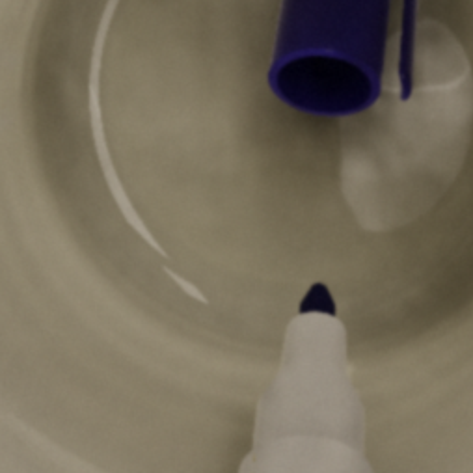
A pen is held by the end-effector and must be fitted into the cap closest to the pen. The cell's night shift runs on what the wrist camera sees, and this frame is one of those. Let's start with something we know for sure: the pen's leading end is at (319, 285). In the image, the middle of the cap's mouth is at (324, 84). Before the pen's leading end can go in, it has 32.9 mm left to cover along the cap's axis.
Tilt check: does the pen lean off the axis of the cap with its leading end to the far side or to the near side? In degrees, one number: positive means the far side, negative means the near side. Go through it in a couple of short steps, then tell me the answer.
If it were straight, the pen would be seen about 61° from end-on
It's seen about 48° from end-on
Its rear end leans 61 - 48 = 13° to the near side, so its leading end points to the far side
Answer: +13

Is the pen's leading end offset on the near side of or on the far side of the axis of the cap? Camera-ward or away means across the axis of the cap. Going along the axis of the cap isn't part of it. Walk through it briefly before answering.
Leading end at (319, 285), cap at (324, 84)
Gap along the axis ≈ 32.9 mm
Pushed straight in, it lands at (346, 73)
Its miss has a component of 14.5 px to the near side
Scale that way ≈ 4.27 px/mm
Offset = 14.5 / 4.27 = 3.4 mm
Answer: Near side

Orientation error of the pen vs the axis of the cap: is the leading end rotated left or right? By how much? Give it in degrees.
Left, 3°
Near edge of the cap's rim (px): (327, 56)
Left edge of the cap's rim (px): (276, 78)
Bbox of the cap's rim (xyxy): [276, 55, 371, 112]
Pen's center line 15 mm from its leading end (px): (312, 381)
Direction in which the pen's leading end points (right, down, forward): [0.02, -0.61, 0.79]
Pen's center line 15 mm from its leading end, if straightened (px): (304, 397)
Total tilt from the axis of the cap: 14°
